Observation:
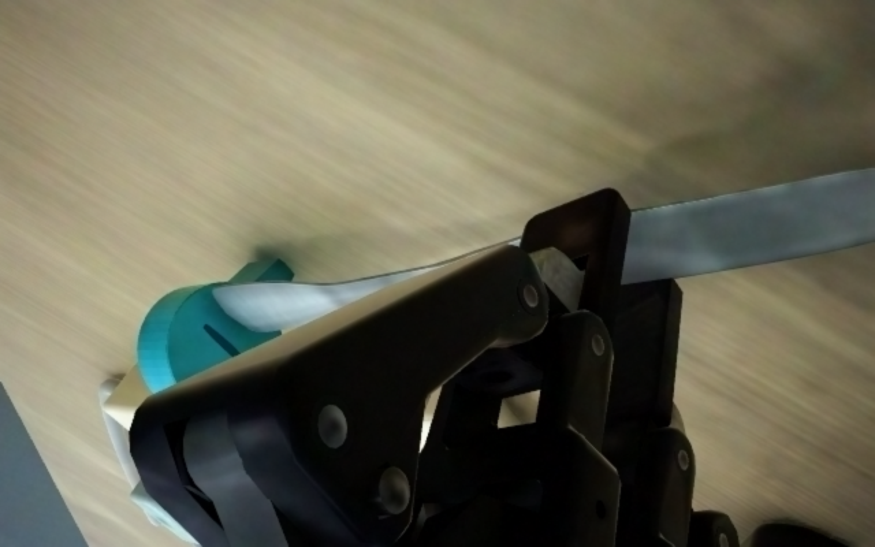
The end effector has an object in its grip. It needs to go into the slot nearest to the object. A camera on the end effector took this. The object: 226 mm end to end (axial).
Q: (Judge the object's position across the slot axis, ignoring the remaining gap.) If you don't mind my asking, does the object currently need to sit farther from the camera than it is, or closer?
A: farther

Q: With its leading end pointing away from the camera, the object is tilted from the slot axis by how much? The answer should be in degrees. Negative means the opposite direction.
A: -1

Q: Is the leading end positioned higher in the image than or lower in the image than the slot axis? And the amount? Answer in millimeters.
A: 12.2 mm higher

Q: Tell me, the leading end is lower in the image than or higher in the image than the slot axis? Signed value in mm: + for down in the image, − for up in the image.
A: -12.2

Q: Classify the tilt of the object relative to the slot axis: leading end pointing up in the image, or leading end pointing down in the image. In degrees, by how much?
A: 3° down
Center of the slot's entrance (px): [228, 347]
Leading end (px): [227, 311]
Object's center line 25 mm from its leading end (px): [269, 304]
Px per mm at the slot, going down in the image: 3.0
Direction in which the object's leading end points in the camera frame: [-0.71, 0.12, 0.70]
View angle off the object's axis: 32°
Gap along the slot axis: 2.0 mm
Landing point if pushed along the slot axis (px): [224, 311]
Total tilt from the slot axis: 3°
